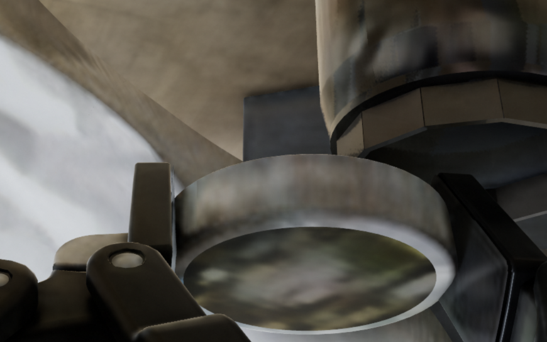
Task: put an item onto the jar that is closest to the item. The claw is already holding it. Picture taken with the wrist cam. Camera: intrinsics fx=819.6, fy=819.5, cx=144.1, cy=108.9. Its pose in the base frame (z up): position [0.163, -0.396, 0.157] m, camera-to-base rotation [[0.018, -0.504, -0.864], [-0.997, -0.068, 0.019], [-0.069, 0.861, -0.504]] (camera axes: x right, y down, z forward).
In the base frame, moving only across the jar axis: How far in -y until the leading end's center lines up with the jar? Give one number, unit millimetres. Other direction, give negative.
+31.0

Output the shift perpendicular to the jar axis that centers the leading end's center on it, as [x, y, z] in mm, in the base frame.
[6.5, -31.0, 0.0]

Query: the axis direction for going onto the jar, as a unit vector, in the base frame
[0.00, 0.00, -1.00]

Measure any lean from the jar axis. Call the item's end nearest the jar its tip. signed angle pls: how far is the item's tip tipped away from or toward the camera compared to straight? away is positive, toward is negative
+5.0°

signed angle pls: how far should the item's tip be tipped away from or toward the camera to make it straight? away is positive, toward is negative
-5.0°

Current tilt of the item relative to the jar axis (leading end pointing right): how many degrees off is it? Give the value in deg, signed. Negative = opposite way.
-2.1

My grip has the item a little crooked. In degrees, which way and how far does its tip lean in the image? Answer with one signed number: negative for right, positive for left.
2.1°

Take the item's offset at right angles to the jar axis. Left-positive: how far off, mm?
31.6 mm

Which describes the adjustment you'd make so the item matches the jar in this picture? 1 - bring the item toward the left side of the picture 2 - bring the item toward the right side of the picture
2

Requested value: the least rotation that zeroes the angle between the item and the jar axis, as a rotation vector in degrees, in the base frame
[-1, -5, 0]

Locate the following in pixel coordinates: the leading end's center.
(302, 227)

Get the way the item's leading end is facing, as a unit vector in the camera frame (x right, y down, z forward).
[0.06, -0.81, 0.58]

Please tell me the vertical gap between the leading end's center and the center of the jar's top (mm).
9.3

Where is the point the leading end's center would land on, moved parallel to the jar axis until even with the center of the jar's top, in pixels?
(301, 183)
